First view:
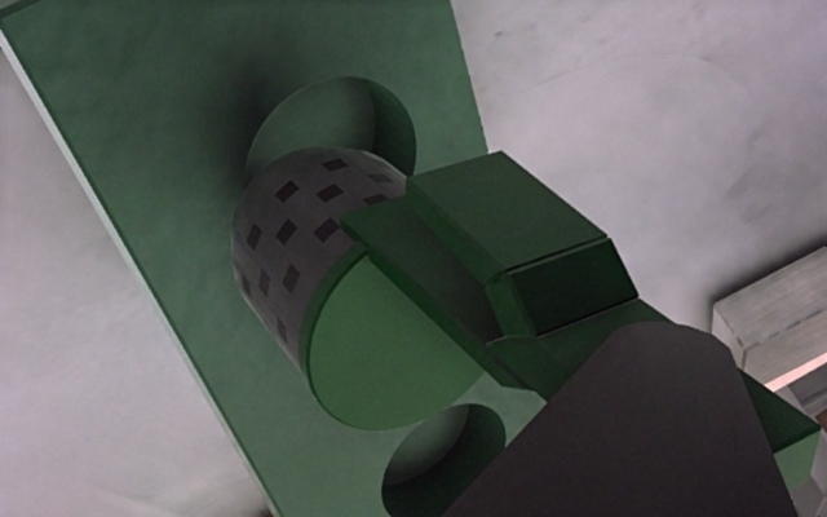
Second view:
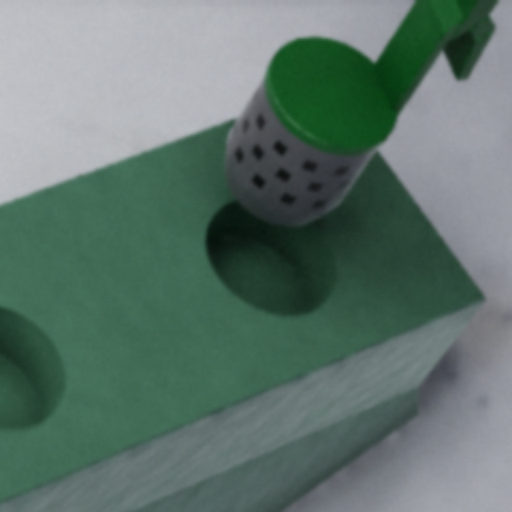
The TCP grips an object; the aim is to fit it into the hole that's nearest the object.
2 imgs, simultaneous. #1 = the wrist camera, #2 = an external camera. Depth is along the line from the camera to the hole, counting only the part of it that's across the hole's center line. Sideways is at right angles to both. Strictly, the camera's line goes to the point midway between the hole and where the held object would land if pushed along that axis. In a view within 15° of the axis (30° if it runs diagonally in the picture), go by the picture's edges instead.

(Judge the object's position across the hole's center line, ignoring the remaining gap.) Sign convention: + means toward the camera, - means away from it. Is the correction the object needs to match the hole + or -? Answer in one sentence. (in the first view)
The correction is -.
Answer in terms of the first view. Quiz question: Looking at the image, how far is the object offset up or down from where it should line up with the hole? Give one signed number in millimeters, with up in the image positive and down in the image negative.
-7.5 mm
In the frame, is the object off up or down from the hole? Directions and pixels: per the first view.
down
